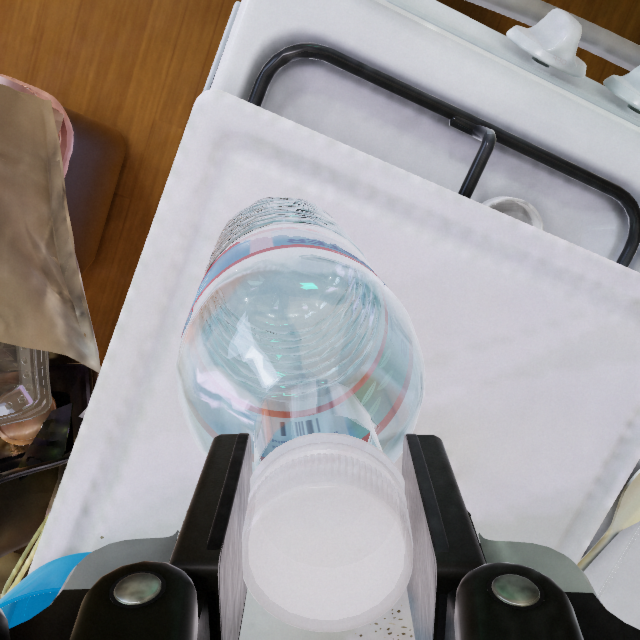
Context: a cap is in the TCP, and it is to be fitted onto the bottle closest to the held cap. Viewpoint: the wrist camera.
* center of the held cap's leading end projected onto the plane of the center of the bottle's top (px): [321, 482]
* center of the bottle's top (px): [320, 474]
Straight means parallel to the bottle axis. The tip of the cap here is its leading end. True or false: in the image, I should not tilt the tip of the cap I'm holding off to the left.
False
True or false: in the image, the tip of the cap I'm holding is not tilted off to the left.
True
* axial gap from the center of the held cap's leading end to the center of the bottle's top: 8.6 mm
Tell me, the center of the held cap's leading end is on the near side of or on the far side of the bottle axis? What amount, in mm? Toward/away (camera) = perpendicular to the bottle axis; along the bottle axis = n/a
1.5 mm to the far side
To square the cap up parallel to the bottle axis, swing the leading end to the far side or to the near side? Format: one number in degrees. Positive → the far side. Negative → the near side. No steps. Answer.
-1.8
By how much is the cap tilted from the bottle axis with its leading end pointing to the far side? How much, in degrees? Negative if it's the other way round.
1.8
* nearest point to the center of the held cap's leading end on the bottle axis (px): [326, 500]
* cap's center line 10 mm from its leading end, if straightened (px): [334, 543]
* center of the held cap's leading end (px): [327, 507]
